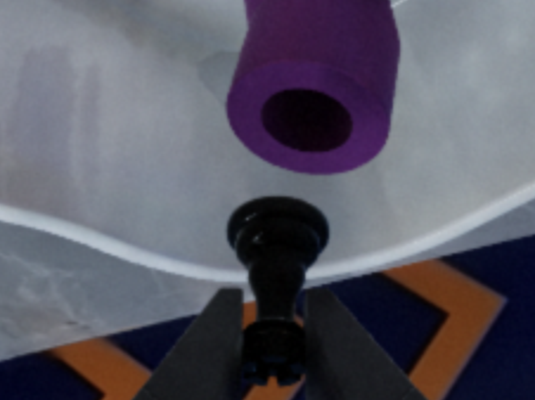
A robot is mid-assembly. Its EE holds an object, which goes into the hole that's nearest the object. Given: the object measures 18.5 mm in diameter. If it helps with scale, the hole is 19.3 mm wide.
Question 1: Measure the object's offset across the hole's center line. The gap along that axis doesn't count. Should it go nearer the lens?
No
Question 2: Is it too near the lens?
Yes
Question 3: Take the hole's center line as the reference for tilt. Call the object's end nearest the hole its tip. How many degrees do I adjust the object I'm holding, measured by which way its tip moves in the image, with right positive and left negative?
9°
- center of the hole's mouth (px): (306, 121)
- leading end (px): (278, 223)
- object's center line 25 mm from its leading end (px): (273, 353)
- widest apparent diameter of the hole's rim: 93 px
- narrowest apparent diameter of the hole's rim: 62 px
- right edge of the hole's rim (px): (352, 131)
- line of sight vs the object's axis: 55°
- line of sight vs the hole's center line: 48°
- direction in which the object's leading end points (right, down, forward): [0.00, -0.68, 0.73]
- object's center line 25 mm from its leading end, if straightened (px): (250, 348)
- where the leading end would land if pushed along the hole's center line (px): (306, 97)
